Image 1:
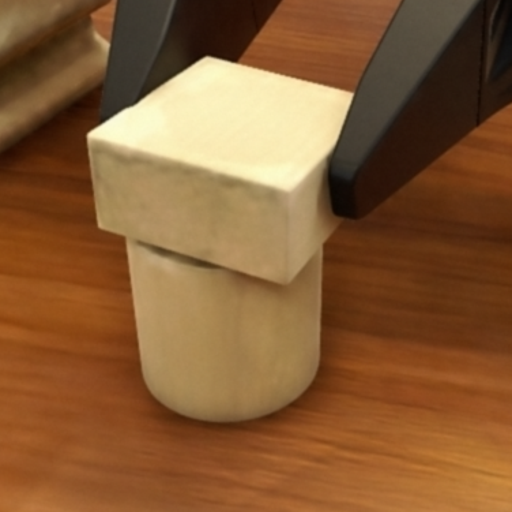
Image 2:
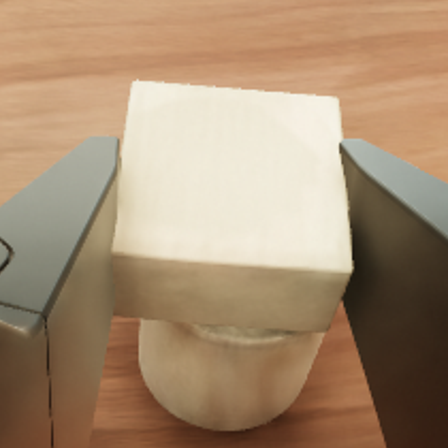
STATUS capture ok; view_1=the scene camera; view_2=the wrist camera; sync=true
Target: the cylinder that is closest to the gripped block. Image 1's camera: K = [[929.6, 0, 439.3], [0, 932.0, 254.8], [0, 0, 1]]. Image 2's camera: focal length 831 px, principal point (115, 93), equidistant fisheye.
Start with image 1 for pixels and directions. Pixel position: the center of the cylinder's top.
(225, 209)
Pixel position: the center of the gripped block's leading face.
(244, 206)
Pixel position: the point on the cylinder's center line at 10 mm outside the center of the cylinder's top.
(222, 151)
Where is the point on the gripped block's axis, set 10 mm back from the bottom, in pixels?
(242, 146)
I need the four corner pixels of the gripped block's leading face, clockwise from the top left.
(96, 229), (209, 140), (374, 185), (287, 288)
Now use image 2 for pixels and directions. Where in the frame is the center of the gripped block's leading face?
(223, 236)
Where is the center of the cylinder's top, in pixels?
(246, 251)
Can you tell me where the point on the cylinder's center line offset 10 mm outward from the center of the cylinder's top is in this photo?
(256, 207)
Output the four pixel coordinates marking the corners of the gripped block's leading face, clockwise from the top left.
(130, 150), (320, 165), (329, 335), (106, 317)
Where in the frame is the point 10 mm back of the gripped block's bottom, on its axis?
(231, 191)
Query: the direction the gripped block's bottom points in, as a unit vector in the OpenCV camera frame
[0.00, 0.72, 0.70]
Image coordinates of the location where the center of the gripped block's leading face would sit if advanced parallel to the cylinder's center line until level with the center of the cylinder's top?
(221, 245)
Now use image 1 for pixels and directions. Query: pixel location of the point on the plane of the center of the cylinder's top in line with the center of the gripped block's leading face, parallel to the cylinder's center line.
(244, 218)
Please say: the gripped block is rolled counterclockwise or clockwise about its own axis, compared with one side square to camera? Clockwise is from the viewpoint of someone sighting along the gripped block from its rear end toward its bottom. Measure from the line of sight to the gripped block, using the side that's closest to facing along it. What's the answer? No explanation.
Clockwise
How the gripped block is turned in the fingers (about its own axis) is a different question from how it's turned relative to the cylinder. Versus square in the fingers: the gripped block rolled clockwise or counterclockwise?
Clockwise
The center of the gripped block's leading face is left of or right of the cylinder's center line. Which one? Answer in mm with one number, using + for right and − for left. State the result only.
3
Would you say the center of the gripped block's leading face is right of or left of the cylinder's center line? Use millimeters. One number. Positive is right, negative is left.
3
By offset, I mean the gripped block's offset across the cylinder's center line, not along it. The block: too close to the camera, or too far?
Too close
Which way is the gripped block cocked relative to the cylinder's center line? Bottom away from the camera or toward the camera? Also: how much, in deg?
Toward, 1 degree
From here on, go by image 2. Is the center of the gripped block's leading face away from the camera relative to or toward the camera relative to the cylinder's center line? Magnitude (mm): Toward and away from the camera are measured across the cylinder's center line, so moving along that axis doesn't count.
0 mm
